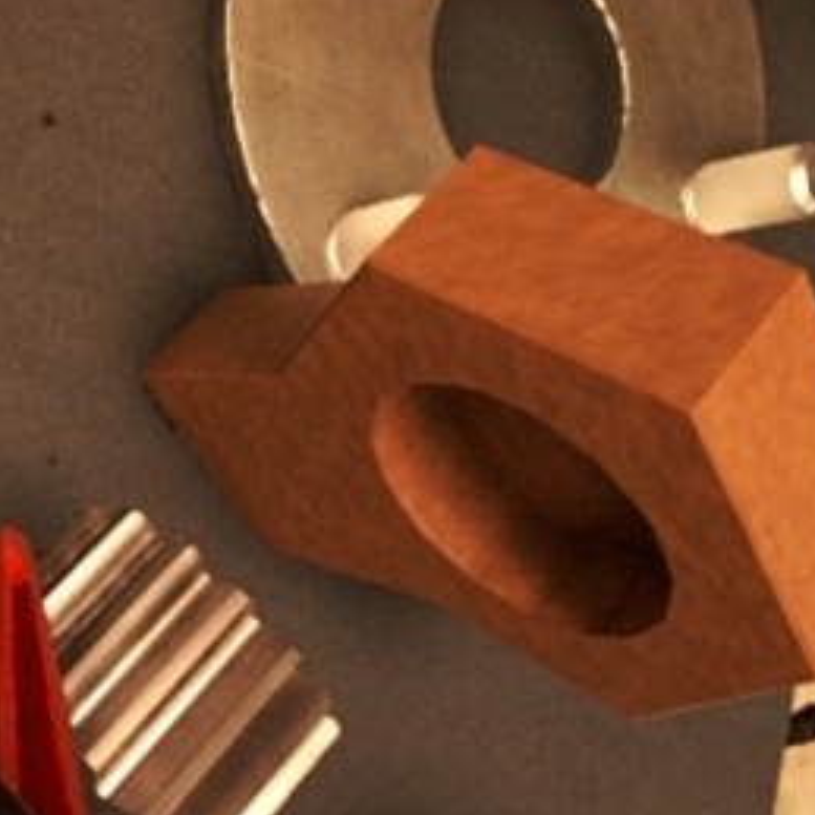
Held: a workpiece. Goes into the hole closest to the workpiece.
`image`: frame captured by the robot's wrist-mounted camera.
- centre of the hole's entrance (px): [512, 514]
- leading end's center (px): [203, 623]
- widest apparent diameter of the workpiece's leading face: 345 px
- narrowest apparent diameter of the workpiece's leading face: 97 px
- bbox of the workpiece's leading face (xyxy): [79, 499, 339, 741]
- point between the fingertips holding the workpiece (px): [104, 691]
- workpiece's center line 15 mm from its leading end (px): [122, 713]
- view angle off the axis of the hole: 61°
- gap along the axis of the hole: 34.5 mm
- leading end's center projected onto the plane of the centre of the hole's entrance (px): [371, 439]
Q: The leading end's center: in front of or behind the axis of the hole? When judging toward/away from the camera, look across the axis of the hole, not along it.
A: behind
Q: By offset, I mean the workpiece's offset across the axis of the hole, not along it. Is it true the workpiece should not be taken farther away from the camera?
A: Yes
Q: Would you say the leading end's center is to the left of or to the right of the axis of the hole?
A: left
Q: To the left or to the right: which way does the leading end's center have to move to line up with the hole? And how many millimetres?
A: 19.8 mm right
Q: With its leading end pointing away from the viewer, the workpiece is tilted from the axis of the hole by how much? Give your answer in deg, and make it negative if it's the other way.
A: 0
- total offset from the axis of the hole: 21.8 mm
